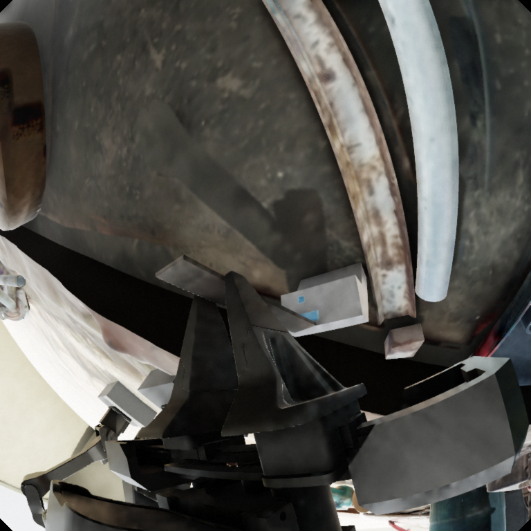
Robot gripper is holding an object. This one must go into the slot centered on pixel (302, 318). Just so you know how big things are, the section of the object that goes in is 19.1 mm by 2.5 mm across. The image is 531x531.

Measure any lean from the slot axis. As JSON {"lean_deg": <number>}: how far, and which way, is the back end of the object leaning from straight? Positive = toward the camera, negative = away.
{"lean_deg": -5}
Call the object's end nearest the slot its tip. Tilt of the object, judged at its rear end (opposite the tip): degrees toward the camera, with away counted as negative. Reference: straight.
-5°
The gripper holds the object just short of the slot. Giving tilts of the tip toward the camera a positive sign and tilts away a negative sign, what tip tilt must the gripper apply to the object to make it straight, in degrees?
-5°
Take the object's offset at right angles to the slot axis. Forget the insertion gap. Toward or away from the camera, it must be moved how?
Away from the camera
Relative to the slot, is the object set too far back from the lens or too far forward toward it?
Too far forward toward the lens, 7 mm.
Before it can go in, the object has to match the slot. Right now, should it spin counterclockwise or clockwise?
clockwise
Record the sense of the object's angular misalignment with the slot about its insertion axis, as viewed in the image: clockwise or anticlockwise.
anticlockwise
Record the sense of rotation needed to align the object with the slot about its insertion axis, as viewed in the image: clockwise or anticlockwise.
clockwise
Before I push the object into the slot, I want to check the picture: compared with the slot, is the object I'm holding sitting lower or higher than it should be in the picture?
lower
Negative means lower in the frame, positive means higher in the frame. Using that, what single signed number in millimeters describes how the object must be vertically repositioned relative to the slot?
+6 mm
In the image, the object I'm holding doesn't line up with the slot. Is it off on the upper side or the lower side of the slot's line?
lower
